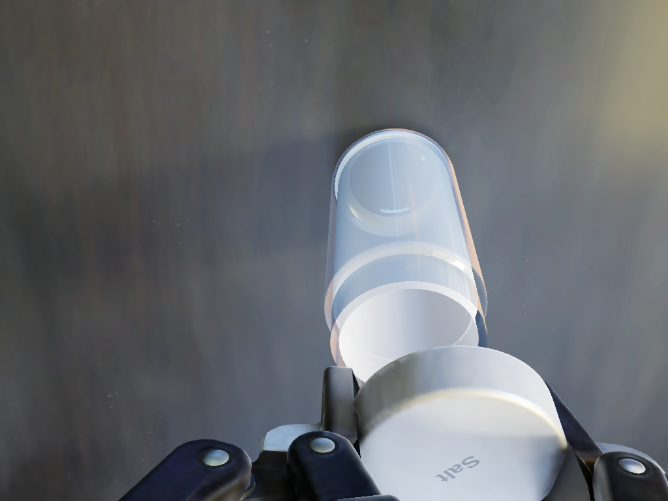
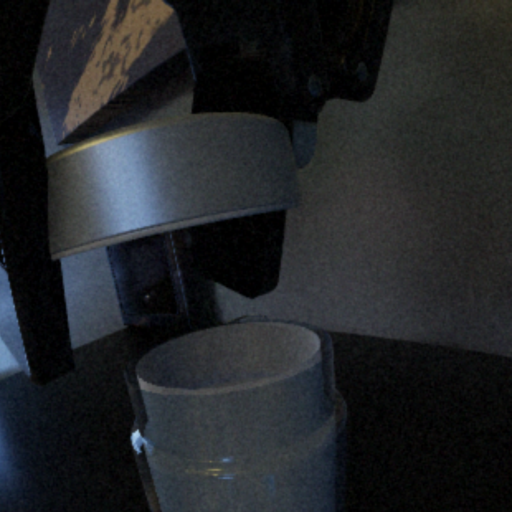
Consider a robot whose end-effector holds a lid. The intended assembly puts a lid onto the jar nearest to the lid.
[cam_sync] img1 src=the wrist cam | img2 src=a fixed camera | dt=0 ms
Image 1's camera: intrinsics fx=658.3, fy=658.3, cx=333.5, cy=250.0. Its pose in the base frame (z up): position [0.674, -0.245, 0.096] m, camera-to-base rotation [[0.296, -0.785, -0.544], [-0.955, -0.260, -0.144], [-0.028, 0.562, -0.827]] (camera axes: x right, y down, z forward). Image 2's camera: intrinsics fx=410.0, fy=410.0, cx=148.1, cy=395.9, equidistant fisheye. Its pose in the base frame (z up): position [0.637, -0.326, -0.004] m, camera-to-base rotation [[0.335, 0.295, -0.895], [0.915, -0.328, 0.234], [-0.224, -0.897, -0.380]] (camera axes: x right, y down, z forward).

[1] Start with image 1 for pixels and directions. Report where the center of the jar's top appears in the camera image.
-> (405,314)
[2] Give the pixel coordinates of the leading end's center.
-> (449,418)
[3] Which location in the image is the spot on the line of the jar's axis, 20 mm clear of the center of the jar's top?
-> (410,368)
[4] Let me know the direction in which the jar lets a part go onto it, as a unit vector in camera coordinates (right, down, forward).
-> [0.03, -0.56, 0.83]
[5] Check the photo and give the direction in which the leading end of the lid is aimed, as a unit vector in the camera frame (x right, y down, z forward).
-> [0.02, -0.57, 0.82]
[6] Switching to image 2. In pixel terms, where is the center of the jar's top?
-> (235,403)
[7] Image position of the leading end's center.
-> (166,230)
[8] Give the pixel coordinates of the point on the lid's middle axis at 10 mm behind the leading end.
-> (152,171)
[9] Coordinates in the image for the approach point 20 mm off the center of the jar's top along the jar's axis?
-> (218,304)
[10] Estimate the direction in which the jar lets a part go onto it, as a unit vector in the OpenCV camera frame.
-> [0.22, 0.90, 0.38]
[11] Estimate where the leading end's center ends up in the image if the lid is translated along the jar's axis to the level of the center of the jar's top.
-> (206,420)
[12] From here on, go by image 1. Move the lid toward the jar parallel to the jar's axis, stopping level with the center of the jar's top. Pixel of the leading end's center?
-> (434,316)
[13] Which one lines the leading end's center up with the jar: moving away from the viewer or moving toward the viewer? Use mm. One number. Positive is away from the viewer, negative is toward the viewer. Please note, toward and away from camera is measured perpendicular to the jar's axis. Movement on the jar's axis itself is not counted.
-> -1.8
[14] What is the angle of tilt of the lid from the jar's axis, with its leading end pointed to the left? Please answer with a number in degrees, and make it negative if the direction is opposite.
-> 0
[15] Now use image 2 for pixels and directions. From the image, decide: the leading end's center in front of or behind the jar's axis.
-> In front
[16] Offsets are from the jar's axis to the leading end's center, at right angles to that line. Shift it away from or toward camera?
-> Away
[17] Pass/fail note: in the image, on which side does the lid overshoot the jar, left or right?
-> Left
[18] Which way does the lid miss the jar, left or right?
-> left
